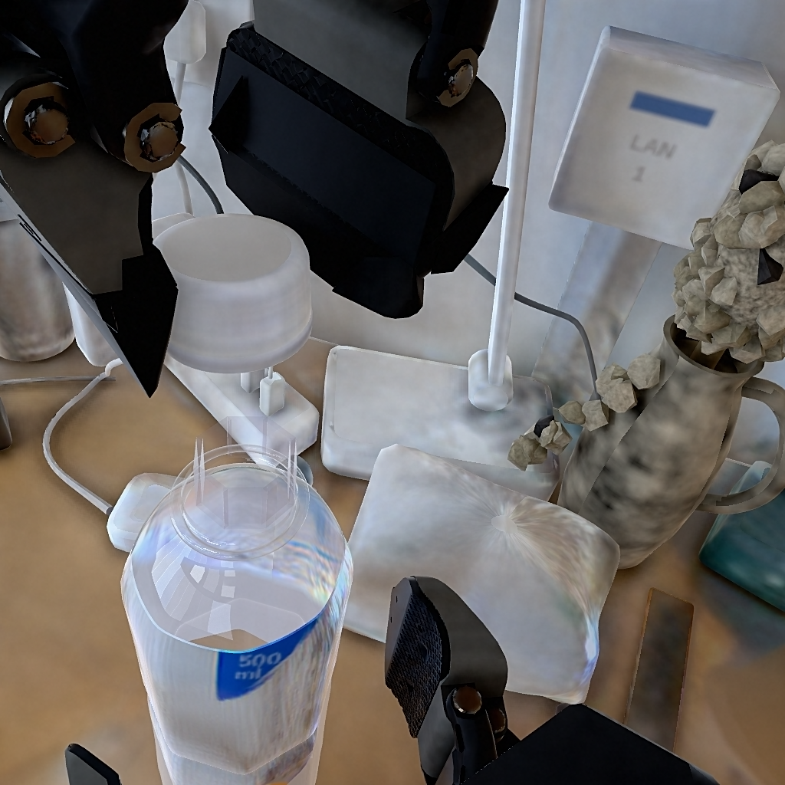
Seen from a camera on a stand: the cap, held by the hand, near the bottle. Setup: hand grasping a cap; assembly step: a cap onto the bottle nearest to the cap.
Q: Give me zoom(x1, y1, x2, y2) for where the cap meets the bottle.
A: zoom(30, 170, 410, 550)
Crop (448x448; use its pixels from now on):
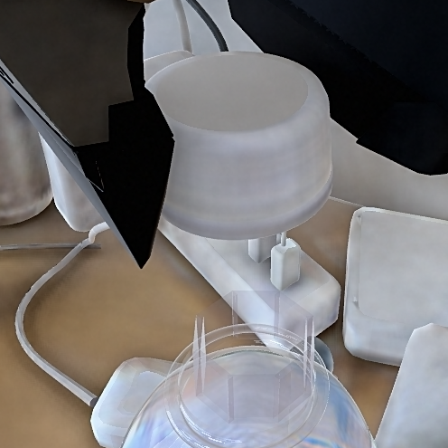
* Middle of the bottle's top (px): (255, 333)
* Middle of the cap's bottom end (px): (242, 183)
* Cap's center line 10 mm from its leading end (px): (237, 132)
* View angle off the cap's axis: 54 degrees
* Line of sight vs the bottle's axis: 41 degrees
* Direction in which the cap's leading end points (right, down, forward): [-0.07, 0.75, 0.66]
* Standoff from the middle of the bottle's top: 35 mm
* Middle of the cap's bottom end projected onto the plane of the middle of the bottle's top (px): (243, 324)

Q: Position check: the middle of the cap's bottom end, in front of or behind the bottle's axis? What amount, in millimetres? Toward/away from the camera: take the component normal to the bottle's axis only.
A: Behind, 2 mm

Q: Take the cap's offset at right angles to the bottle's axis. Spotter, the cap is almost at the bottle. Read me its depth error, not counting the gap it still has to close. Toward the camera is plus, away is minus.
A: -2 mm

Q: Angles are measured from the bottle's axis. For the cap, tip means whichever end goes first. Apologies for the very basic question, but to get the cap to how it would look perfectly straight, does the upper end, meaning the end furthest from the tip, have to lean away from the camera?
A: No

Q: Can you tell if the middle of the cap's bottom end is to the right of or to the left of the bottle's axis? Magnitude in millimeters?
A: Left, 2 mm

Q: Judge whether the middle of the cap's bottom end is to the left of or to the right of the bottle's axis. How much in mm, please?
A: Left, 2 mm
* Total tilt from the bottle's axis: 5 degrees
